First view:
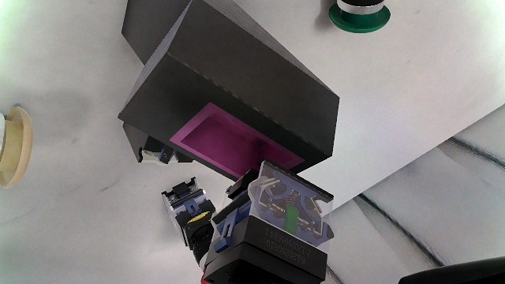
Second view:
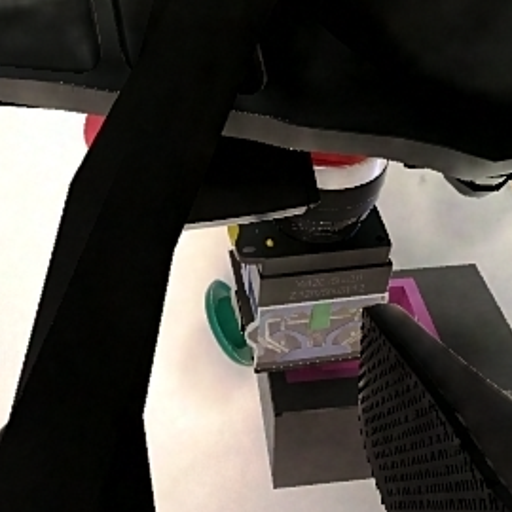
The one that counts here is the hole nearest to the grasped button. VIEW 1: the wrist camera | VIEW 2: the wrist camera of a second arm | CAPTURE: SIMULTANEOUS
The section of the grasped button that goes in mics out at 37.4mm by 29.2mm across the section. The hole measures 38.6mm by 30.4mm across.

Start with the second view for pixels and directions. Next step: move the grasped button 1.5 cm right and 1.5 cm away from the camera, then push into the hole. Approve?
Not yet. Swing the grasped button's tail end 4 degrees left and 4 degrees away from the camera, pivoting on its leading end. Twist it 4 degrees clockwise, as seen from its tail end. Then make that move, and slide it straight in.
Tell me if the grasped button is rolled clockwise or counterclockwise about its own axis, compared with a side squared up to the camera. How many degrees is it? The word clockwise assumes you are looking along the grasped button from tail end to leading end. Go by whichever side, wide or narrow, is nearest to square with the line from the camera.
Counterclockwise, 20 degrees
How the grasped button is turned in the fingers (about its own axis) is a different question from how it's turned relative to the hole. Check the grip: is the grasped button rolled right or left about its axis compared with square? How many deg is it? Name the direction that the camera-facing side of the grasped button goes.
Left, 5 degrees
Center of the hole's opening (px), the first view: [235, 149]
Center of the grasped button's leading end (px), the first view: [278, 192]
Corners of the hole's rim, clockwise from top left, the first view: [179, 141], [214, 110], [293, 158], [252, 181]
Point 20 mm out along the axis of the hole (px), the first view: [223, 191]
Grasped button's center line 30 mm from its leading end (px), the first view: [264, 262]
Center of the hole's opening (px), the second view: [354, 326]
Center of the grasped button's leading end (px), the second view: [302, 321]
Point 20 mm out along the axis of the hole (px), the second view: [359, 275]
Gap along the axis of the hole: 1.5 cm
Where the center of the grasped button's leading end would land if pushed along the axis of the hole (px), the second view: [300, 359]
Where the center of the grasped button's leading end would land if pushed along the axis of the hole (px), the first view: [284, 161]
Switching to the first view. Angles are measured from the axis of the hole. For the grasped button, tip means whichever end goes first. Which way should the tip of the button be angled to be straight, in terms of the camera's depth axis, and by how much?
Toward the camera, 6°
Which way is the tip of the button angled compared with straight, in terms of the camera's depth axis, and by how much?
Away from the camera, 6°
